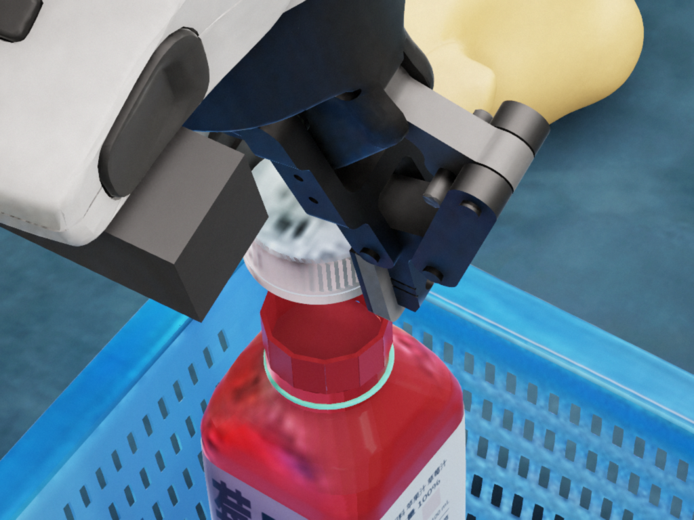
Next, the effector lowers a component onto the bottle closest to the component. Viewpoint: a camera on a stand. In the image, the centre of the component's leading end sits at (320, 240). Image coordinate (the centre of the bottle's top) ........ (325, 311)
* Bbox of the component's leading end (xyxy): [241, 179, 400, 304]
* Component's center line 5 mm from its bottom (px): (319, 228)
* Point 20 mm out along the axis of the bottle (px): (322, 263)
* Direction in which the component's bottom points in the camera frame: [0.05, 0.61, 0.79]

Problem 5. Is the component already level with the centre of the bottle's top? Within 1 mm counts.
No
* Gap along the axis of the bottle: 33 mm
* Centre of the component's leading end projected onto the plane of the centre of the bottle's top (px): (326, 321)
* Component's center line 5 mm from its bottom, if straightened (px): (320, 227)

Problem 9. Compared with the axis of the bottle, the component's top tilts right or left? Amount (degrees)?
1° left

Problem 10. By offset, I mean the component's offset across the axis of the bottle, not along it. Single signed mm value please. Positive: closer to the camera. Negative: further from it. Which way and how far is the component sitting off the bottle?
3
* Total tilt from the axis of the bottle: 2°
